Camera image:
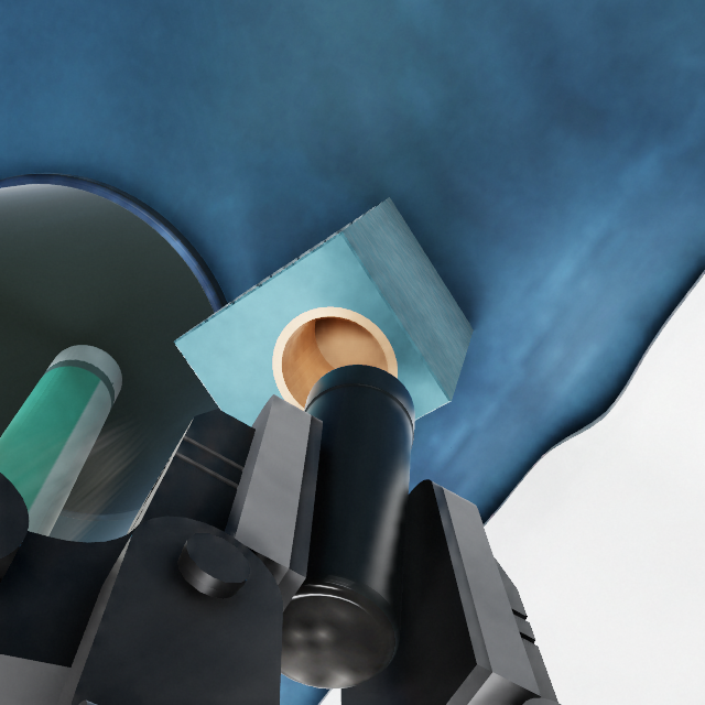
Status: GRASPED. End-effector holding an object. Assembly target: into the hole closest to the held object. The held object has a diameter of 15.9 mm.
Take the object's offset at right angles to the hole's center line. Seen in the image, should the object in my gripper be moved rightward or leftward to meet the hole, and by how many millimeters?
Leftward, 8 mm
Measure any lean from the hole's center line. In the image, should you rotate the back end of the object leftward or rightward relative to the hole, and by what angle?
Leftward, 8°
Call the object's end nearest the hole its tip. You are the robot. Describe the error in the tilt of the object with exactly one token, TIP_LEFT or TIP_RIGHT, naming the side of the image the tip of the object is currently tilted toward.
TIP_LEFT
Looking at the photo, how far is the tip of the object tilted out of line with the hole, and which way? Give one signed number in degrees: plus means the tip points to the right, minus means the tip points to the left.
-8°
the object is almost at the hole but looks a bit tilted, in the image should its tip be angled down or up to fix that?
its tip should be angled down.
